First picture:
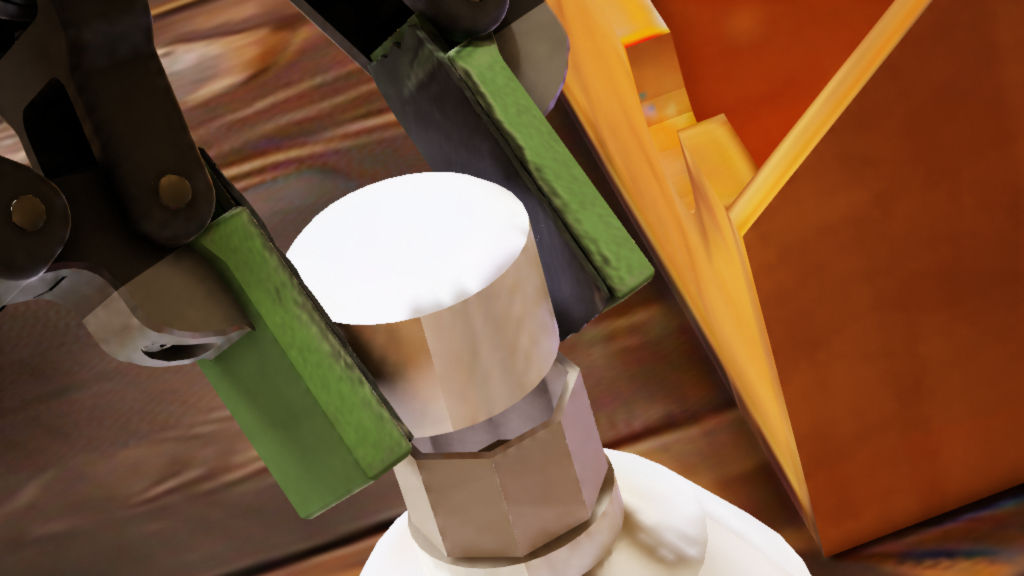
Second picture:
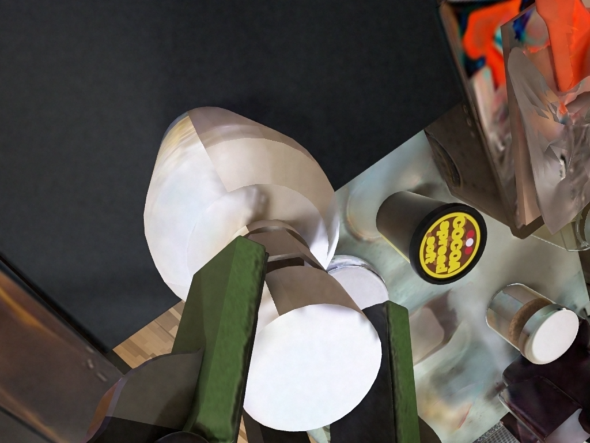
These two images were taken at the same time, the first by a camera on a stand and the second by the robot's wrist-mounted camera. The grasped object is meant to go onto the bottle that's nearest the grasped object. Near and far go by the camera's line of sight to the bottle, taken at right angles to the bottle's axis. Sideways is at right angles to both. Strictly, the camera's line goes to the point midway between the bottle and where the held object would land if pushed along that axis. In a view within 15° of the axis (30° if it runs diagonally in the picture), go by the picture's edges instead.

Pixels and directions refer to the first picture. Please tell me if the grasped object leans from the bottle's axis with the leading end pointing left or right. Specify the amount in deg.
2° left
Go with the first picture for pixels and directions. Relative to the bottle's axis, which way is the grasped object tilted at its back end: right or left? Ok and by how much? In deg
2° right
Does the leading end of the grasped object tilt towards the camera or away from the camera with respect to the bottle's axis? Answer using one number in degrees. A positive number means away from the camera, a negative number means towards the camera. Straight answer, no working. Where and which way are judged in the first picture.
-1
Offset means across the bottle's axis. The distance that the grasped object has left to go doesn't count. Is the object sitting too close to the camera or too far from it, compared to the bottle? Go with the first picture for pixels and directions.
Too far
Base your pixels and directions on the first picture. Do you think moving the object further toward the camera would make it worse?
No
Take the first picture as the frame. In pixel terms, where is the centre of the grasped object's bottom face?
(437, 361)
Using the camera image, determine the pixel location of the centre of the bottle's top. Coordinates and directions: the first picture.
(479, 395)
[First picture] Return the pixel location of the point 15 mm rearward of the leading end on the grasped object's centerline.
(410, 269)
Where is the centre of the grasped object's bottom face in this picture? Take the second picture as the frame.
(291, 323)
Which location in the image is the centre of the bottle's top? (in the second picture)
(283, 297)
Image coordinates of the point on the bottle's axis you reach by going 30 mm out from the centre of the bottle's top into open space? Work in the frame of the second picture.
(322, 373)
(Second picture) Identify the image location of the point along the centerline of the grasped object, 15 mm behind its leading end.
(307, 360)
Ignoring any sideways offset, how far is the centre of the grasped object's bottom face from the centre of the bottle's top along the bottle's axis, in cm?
0.6 cm
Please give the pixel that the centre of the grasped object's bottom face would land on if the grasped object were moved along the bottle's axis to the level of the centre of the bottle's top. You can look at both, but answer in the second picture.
(284, 310)
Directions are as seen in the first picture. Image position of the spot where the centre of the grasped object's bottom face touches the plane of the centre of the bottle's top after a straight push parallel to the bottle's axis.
(449, 397)
